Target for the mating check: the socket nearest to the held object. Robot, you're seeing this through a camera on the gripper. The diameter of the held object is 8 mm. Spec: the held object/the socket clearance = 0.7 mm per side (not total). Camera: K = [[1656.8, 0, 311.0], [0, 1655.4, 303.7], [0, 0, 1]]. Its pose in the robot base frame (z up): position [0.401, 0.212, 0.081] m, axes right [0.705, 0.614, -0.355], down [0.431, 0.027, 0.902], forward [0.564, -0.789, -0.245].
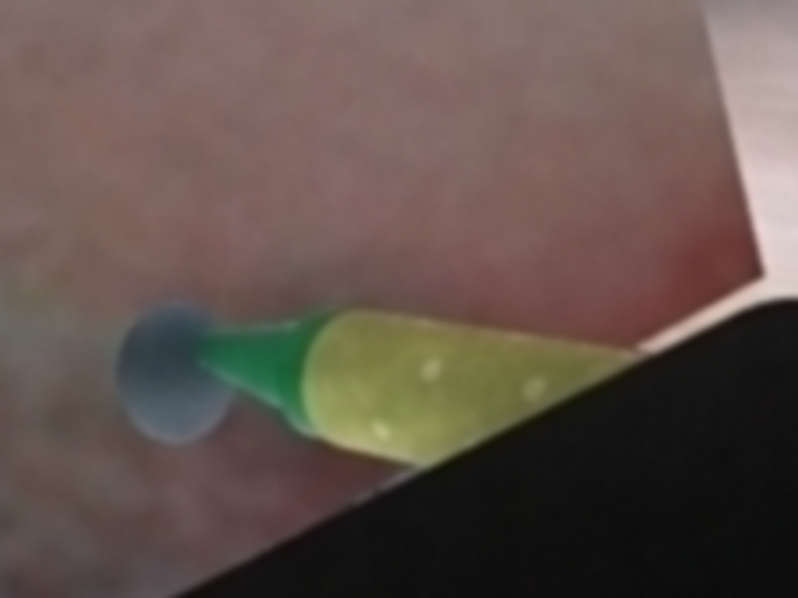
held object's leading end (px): (204, 348)
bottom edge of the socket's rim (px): (173, 443)
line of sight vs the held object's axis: 39°
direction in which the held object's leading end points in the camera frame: [-0.67, -0.10, 0.74]
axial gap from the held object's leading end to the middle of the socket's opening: 3.0 mm
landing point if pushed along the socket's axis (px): (180, 347)
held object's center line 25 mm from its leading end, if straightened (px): (456, 361)

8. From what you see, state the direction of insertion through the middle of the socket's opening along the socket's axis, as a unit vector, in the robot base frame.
[0.05, -1.00, 0.00]

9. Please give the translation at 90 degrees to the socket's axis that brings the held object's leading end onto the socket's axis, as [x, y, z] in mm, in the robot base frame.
[0.6, 0.0, 1.6]

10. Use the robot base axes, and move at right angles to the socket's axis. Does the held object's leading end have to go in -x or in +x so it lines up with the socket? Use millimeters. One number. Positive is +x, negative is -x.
+0.6

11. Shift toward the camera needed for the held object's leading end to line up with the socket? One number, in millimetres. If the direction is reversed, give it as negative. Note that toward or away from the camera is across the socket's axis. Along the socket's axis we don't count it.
0.0

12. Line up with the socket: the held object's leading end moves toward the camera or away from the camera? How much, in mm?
0.0 mm

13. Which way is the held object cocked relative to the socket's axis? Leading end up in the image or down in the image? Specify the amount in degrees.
up, 5°

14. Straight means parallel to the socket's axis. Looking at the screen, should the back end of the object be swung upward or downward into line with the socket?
upward

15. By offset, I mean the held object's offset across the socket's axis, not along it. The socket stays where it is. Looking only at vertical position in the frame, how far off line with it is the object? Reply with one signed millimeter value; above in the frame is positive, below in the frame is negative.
+1.7 mm

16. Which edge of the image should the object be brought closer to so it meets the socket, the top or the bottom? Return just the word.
bottom

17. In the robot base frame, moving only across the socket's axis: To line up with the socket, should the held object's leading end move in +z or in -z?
+z

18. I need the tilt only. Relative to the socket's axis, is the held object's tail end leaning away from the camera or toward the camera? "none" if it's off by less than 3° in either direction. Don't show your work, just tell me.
away

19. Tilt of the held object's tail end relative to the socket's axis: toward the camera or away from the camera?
away
